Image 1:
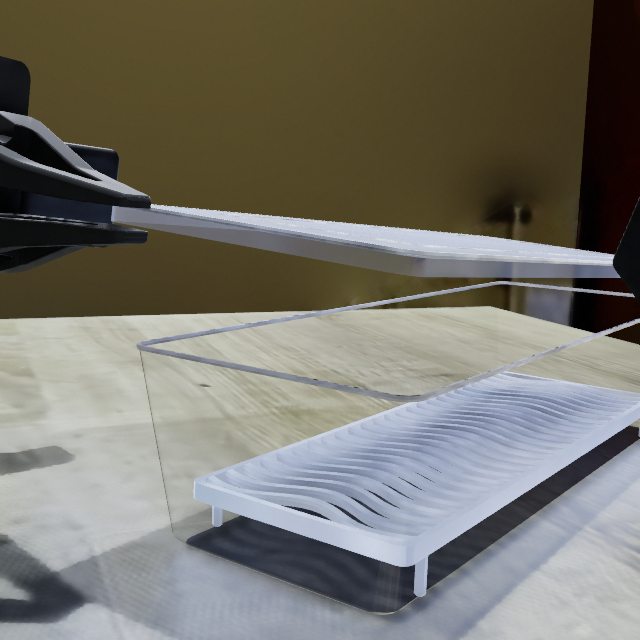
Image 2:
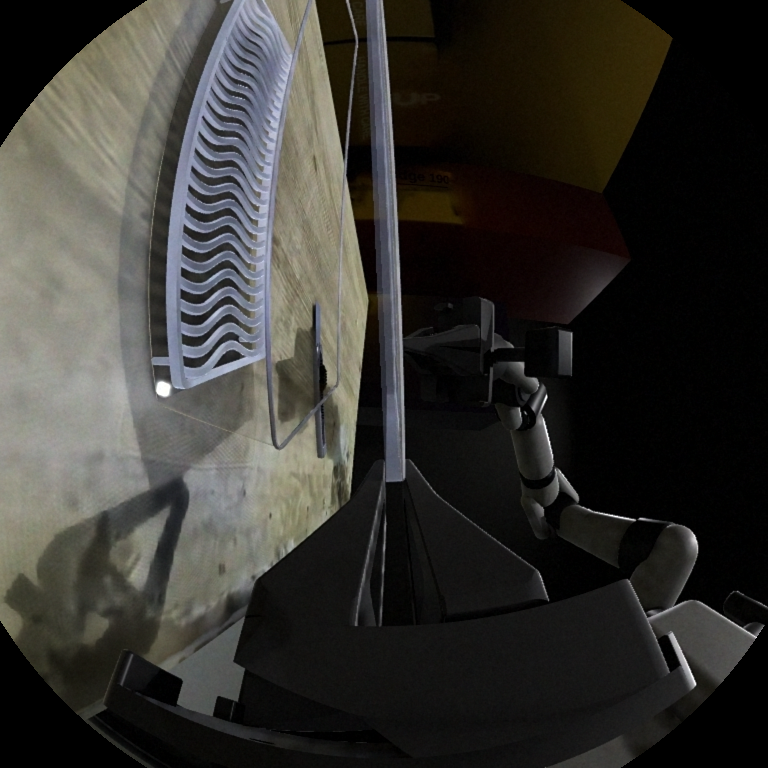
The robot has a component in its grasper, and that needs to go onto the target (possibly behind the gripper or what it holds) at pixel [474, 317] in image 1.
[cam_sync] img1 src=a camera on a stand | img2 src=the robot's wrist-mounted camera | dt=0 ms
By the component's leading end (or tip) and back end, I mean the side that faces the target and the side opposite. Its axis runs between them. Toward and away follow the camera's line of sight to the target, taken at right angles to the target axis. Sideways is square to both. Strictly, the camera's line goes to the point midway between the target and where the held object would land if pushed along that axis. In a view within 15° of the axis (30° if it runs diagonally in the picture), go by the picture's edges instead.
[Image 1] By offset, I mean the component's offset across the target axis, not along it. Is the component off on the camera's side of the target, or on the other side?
the other side

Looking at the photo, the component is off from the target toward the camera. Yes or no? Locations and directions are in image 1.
No

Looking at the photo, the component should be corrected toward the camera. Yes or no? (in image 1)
Yes

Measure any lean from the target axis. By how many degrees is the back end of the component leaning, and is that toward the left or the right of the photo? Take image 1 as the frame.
5°, toward the right.

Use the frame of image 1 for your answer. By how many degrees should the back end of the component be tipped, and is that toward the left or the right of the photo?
5°, toward the left.

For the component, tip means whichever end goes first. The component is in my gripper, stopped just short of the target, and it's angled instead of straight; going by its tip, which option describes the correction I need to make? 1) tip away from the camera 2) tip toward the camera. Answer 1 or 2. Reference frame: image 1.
1

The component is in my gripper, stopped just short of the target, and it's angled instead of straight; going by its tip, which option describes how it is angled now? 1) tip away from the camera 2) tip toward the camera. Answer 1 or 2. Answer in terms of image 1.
2

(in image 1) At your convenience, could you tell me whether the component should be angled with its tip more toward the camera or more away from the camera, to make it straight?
Away

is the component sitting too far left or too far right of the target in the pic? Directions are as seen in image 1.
too far left
